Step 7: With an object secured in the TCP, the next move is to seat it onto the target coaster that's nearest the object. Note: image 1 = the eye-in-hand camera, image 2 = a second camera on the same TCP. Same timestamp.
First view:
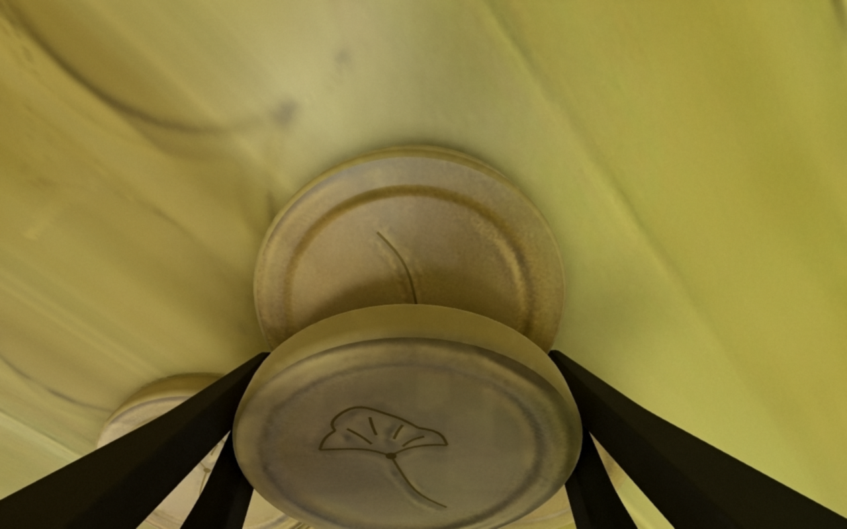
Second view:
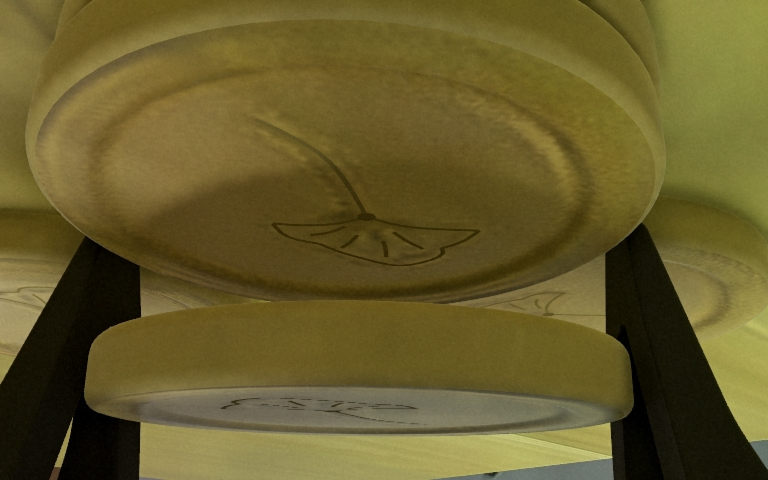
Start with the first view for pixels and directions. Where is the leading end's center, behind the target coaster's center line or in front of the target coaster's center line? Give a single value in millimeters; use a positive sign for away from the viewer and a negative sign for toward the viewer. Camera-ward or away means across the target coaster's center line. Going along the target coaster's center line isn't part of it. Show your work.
The first view: leading end at (409, 428), target coaster at (411, 313)
The second view: leading end at (362, 357), target coaster at (349, 212)
Let g be the gap along the axis, d the offset away from the first view's camera, and s the offset to the right in the first view
s ≈ 0.1 mm
In the first view it looks 28.8 mm out along the axis: 0.52 g + 0.85 d = 28.8
In the second view it looks 22.4 mm out along the axis: 0.9 g + 0.44 d - 0.04 s = 22.4
Solving: g = 11.9 mm, d = 26.6 mm
Answer: 26.6

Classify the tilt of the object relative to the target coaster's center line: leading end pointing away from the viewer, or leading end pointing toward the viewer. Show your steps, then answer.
If it were straight, the object would be seen about 48° from end-on
It's seen about 54° from end-on
Its tail end leans 54 - 48 = 6° away from the viewer, so its leading end points toward the viewer
Answer: Toward
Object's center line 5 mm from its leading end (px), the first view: (409, 447)
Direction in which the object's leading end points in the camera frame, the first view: [-0.01, -0.50, 0.86]
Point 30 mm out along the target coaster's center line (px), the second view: (340, 445)
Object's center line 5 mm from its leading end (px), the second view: (361, 390)
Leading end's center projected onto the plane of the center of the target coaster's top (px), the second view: (364, 283)
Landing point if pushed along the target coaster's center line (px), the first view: (410, 393)
